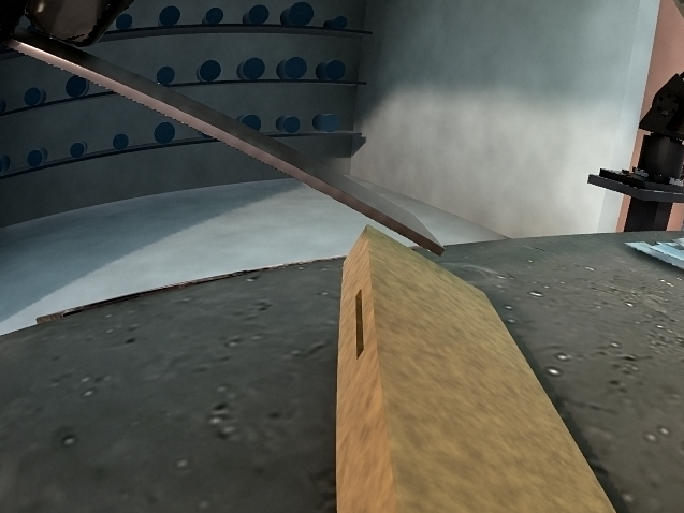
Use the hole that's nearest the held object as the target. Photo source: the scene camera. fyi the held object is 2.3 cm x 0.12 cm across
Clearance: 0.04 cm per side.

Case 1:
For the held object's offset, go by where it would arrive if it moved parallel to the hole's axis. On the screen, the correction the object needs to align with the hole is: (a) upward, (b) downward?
(b) downward

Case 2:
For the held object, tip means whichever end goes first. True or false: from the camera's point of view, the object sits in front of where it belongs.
True

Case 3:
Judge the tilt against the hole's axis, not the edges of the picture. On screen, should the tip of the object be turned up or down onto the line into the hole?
down

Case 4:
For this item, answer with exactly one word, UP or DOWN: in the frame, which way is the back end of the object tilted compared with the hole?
DOWN
